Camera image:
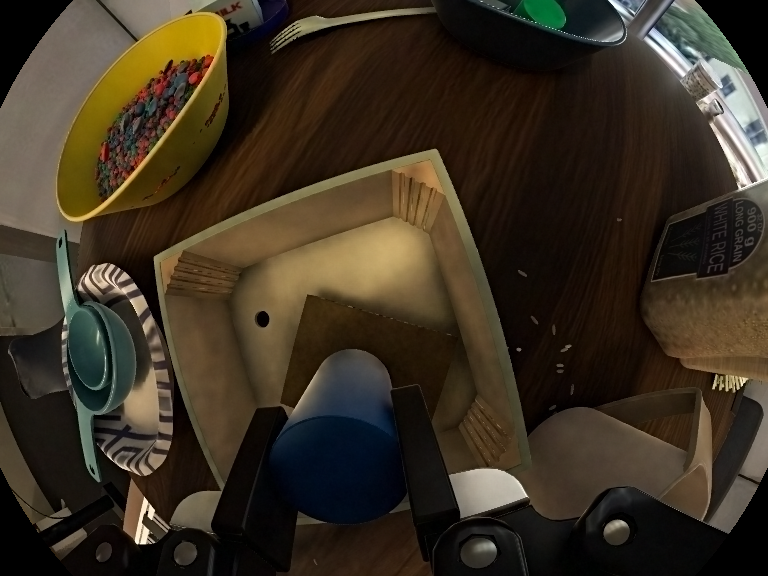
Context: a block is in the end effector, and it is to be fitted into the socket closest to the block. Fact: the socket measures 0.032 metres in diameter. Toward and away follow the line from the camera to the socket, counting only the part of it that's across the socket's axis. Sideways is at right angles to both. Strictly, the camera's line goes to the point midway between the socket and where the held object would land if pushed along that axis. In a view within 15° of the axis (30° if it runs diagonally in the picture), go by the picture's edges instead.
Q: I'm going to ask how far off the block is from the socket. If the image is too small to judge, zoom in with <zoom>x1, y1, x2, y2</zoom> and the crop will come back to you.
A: <zoom>180, 260, 450, 530</zoom>
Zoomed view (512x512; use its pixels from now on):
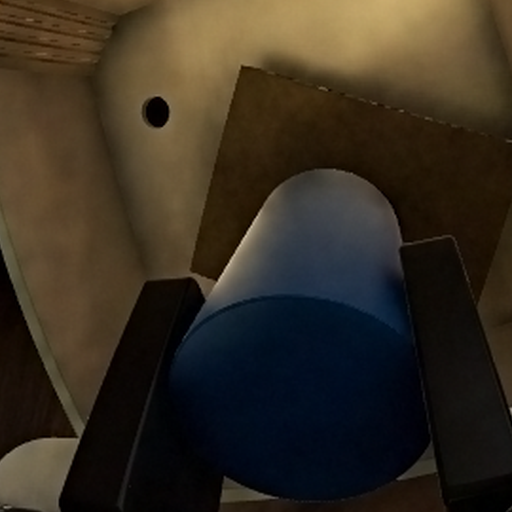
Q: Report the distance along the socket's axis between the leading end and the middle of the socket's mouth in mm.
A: 25 mm
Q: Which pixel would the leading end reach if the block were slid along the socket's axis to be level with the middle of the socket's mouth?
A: (342, 212)
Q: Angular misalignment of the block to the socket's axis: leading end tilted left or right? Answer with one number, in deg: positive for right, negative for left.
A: -7
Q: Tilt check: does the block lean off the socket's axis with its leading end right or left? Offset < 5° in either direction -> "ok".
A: Left
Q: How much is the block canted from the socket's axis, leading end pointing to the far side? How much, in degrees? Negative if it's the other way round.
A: -2
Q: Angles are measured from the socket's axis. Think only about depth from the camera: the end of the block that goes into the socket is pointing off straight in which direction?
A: Toward the camera
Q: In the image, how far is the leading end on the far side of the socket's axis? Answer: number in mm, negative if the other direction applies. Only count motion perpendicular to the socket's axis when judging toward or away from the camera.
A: -6
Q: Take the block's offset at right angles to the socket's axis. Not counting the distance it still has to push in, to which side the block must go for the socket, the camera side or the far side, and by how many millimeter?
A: To the far side, 6 mm.
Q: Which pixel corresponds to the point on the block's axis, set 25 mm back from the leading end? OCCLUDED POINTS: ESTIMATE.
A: (320, 287)
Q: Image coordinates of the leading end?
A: (327, 237)
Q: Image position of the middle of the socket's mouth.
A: (338, 236)
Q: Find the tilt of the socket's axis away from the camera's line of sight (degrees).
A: 16
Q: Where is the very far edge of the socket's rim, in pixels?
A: (310, 287)
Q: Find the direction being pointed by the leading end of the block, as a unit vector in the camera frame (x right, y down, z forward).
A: [-0.05, -0.01, 1.00]
